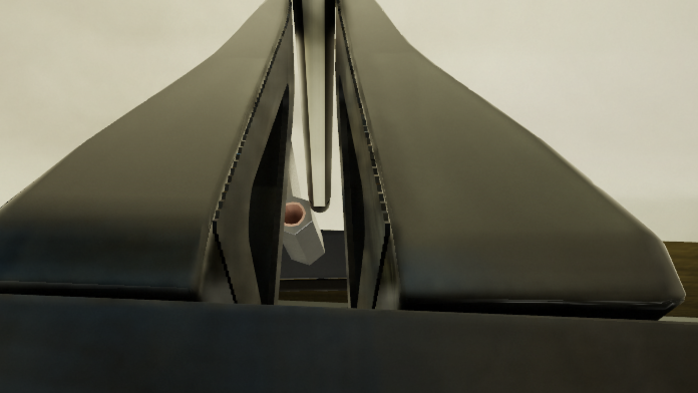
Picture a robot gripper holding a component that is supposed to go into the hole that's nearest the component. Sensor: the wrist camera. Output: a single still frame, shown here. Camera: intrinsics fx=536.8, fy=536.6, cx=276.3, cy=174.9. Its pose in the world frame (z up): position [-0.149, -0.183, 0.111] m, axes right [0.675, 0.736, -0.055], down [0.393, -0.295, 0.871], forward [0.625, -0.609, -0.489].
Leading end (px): (319, 204)
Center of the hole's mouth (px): (291, 214)
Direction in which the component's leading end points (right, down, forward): [0.08, 0.40, 0.91]
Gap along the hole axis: 2.1 mm
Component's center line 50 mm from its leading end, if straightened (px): (293, 126)
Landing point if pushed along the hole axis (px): (320, 206)
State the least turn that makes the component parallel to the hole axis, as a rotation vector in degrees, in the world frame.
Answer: [-3, -5, 8]
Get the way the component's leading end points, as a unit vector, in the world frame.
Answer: [0.78, -0.61, -0.10]
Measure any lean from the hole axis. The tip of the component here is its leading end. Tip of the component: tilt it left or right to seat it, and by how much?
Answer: Right by 5°
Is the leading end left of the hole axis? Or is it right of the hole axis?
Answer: Right
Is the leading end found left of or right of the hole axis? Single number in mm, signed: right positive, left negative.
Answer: 10.8
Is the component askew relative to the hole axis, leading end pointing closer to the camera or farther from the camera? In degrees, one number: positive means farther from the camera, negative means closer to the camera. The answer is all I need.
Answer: 8
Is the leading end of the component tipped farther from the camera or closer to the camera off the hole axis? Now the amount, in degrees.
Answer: Farther, 8°
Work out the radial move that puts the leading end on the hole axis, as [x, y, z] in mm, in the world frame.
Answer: [-5.3, -9.2, 2.5]
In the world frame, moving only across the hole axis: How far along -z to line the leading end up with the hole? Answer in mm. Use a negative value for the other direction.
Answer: -2.5
